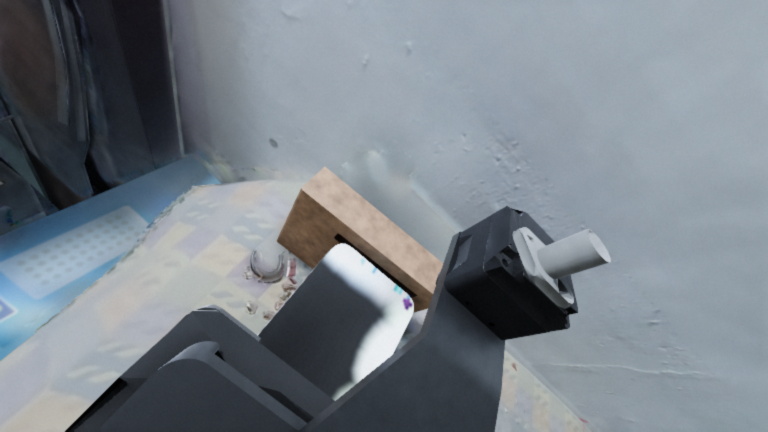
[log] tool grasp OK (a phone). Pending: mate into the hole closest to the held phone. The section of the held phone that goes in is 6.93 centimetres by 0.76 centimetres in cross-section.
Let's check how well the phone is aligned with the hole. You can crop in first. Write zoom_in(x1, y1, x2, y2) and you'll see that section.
zoom_in(250, 182, 500, 432)
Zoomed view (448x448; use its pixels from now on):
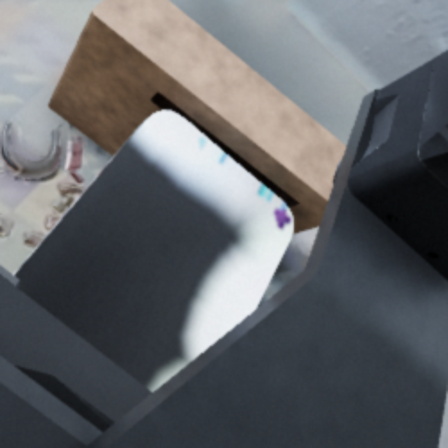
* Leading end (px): [230, 160]
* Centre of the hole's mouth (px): [225, 152]
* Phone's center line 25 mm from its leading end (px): [193, 216]
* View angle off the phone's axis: 67 degrees
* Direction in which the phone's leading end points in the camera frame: [0.50, -0.66, 0.55]
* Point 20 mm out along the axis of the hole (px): [201, 194]
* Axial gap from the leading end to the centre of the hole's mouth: 3.2 mm
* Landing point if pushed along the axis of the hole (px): [233, 154]
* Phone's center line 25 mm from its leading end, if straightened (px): [198, 216]
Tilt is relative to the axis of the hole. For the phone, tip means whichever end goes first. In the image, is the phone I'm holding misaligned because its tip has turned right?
Yes
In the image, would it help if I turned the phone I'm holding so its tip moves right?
No
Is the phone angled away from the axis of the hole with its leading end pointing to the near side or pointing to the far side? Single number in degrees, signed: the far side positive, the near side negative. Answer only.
-6
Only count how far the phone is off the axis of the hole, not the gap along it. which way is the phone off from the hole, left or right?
right
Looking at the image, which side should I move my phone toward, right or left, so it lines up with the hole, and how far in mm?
Left, 3.2 mm
